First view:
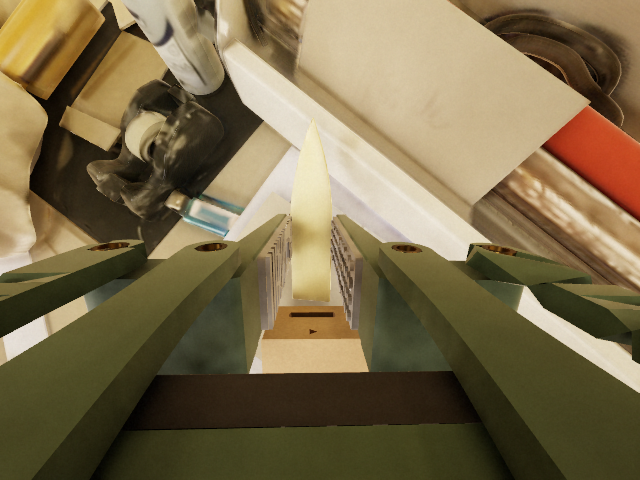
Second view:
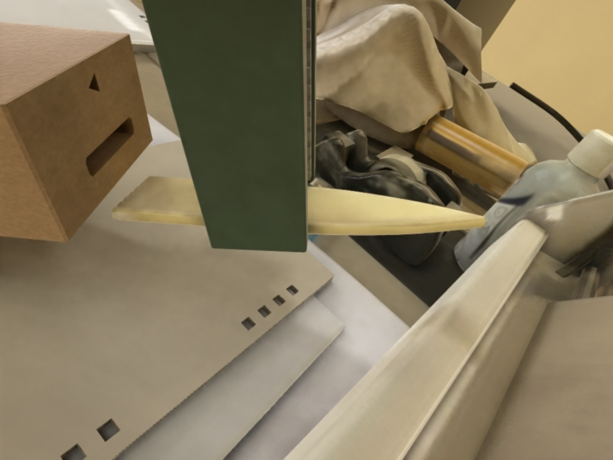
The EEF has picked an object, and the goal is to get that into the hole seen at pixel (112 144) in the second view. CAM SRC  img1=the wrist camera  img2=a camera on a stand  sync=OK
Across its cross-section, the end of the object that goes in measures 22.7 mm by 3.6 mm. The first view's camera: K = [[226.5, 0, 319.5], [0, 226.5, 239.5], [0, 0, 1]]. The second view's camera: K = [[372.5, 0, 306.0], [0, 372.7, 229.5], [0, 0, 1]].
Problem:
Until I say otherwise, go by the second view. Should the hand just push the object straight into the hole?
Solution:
Not yet. Roll the object 9 degrees counterclockwise, as seen from its tail end. Move the object 13.1 mm up in the image and 9.8 mm towards the camera. Then push it straight in.
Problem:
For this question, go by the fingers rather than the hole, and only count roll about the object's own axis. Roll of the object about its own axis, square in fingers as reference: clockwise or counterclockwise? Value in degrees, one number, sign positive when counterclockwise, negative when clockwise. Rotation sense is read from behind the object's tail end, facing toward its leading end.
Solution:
-10
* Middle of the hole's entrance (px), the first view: (312, 314)
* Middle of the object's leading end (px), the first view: (311, 299)
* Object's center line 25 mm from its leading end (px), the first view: (311, 259)
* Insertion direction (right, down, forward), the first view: [-0.01, 0.98, 0.19]
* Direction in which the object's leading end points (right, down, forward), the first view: [-0.01, 0.98, 0.22]
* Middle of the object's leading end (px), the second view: (131, 195)
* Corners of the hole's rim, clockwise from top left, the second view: (84, 159), (130, 115), (134, 132), (91, 178)
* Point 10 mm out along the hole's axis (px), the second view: (151, 148)
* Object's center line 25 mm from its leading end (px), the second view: (218, 202)
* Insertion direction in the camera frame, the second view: [-1.00, -0.09, 0.01]
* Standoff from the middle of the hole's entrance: 0.5 mm
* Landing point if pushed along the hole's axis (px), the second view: (129, 195)
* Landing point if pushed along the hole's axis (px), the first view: (311, 300)
